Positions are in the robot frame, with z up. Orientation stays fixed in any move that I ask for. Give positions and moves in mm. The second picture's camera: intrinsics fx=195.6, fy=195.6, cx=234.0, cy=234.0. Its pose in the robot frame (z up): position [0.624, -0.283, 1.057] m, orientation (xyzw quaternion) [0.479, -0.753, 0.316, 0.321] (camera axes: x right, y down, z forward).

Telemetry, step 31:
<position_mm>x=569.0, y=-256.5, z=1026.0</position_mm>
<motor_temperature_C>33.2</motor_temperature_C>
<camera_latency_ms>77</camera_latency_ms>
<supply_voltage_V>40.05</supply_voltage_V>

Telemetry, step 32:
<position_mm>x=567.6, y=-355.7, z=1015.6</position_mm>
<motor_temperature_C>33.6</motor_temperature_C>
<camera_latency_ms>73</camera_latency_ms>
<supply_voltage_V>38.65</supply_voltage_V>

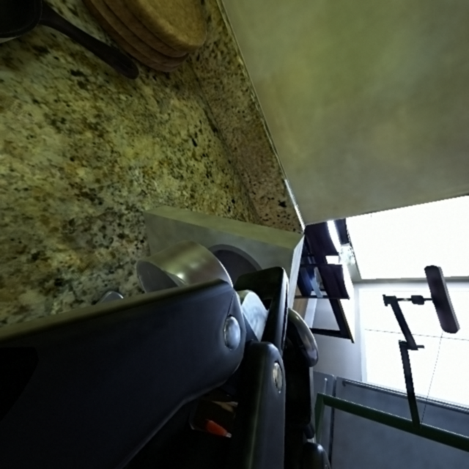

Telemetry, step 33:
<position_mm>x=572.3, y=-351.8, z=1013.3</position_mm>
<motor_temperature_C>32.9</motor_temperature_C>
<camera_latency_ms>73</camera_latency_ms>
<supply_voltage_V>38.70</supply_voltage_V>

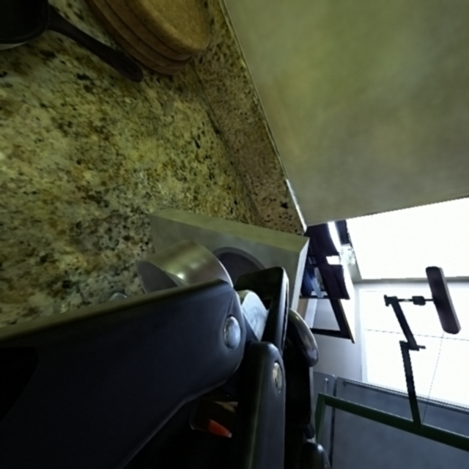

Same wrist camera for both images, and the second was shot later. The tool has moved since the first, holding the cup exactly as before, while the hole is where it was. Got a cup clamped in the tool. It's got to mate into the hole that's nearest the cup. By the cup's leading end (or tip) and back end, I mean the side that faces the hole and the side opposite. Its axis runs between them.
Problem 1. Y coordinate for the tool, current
-351.8 mm
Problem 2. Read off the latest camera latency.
73 ms
